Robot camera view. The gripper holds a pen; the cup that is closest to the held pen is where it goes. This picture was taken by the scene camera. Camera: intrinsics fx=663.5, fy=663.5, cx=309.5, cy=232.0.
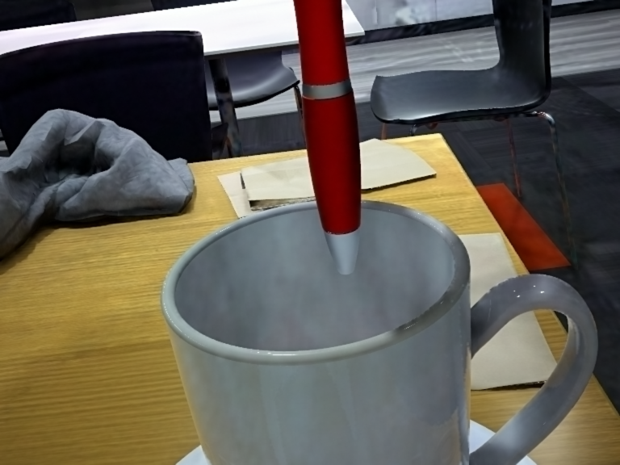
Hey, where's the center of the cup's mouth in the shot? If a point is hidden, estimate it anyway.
(312, 263)
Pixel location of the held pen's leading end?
(346, 271)
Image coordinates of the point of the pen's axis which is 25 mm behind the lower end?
(337, 190)
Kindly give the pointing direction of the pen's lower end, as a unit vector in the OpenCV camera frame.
[0.12, 0.88, 0.46]
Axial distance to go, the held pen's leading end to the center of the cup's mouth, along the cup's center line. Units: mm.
2 mm
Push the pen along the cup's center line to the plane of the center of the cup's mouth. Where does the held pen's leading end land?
(346, 276)
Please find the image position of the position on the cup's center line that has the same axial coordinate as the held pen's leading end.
(311, 258)
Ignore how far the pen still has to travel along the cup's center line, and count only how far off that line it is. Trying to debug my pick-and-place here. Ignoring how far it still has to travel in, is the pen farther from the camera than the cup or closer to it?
Closer
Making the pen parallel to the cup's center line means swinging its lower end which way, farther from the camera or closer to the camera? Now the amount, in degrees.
1 degree closer
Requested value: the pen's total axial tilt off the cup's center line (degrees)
1
